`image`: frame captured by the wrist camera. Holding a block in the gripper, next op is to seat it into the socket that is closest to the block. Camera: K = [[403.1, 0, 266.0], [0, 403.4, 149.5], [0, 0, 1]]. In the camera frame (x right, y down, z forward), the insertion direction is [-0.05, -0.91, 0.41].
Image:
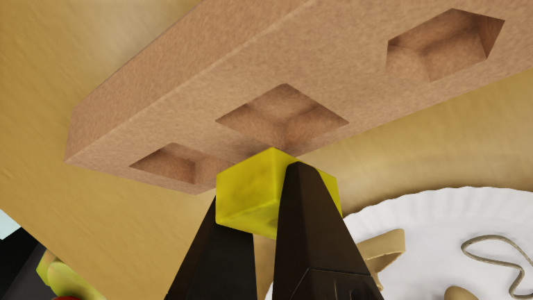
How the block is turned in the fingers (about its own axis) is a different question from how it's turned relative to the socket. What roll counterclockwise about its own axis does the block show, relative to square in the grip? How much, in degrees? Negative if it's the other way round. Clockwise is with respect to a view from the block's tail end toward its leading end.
+3

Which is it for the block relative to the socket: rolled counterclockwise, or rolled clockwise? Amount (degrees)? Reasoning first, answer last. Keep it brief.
Across its leading end, its midline runs from (249, 185) to (308, 161)
Matched to the socket, that would run from (247, 185) to (309, 162)
So it's rolled about 3° counterclockwise
Answer: counterclockwise, 3 deg

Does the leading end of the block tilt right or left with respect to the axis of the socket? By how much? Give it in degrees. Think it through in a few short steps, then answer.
Leading end at (276, 174)
10 mm back along its center line: (277, 202)
If it were straight, that would be at (278, 203)
The difference has a component of 1.6 px left
At about 3.07 px/mm, that's 1.6 / 3.07 = 0.5 mm
Its tail end leans asin(0.5 / 10) = 3° that way, so its leading end points right
Answer: right, 3 deg

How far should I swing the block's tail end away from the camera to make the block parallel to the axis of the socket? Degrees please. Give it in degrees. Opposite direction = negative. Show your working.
If it were straight, the block would be seen about 69° from end-on
It's seen about 65° from end-on
Its tail end leans 69 - 65 = 4° toward the camera, so its leading end points away from the camera
Answer: +4

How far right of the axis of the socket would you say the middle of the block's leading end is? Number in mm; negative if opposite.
-3.3

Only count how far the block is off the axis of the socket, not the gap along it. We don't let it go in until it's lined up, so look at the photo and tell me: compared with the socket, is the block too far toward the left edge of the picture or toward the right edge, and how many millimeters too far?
Toward the left edge, 3.3 mm

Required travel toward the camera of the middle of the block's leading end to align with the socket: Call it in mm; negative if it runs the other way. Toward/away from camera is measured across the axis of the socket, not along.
+15.3

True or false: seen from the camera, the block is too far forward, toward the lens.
False
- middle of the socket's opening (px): (283, 121)
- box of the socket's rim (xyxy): [212, 82, 351, 150]
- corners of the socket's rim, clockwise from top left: (212, 120), (284, 82), (351, 122), (282, 150)
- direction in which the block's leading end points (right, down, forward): [0.01, -0.88, 0.48]
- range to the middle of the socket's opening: 12.7 cm
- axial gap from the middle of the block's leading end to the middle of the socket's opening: 11.8 mm
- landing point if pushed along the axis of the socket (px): (274, 143)
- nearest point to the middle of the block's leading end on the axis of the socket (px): (286, 156)
